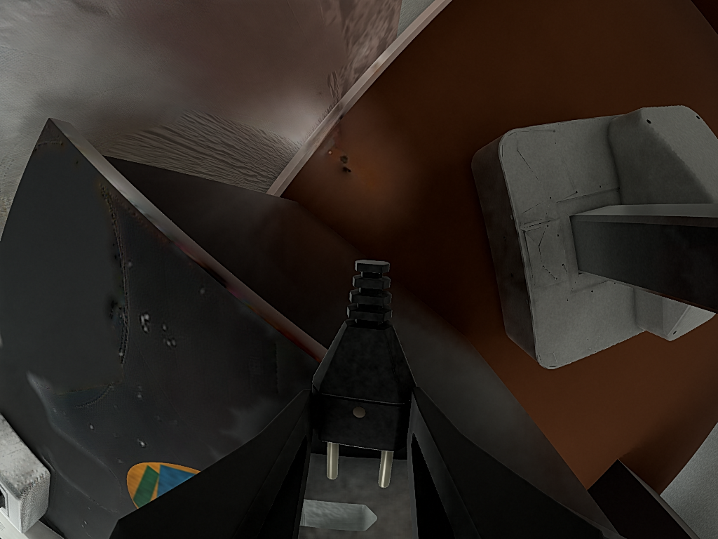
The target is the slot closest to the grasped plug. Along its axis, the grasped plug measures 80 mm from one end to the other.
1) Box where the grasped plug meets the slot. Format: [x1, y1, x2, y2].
[180, 99, 620, 539]
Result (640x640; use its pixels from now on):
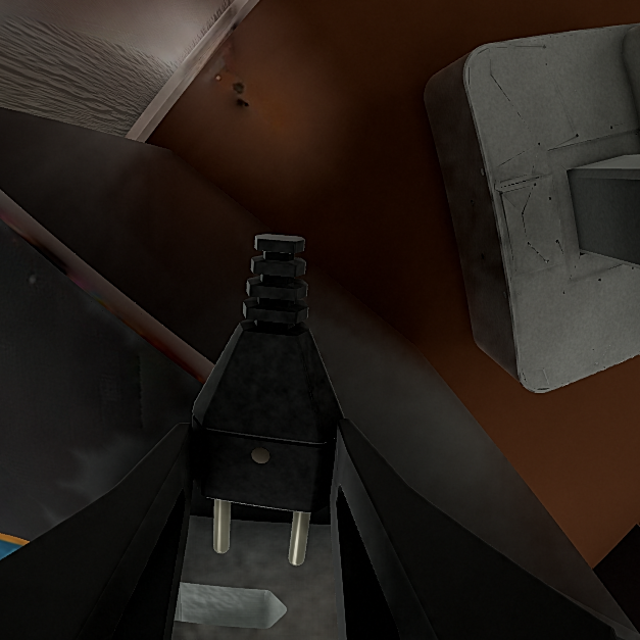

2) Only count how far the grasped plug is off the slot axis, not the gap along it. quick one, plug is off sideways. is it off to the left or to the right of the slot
to the right

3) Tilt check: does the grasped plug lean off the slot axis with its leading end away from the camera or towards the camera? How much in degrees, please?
0 degrees

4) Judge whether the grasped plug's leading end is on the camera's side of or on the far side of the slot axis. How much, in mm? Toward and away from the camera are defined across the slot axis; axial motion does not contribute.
Far side, 2.0 mm

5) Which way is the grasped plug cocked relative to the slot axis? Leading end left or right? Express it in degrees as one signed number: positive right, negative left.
1

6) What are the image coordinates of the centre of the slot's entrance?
[220, 605]

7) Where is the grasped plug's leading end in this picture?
[258, 558]

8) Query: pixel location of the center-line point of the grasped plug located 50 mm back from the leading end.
[270, 379]

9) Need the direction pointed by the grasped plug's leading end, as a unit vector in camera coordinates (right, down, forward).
[-0.06, 0.99, 0.13]

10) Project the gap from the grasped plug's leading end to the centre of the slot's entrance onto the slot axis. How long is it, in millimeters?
17.2 mm

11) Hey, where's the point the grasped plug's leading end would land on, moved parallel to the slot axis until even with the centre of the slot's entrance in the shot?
[253, 602]

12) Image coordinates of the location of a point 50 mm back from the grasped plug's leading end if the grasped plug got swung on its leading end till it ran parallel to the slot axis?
[274, 380]

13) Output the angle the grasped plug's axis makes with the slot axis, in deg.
1 degree
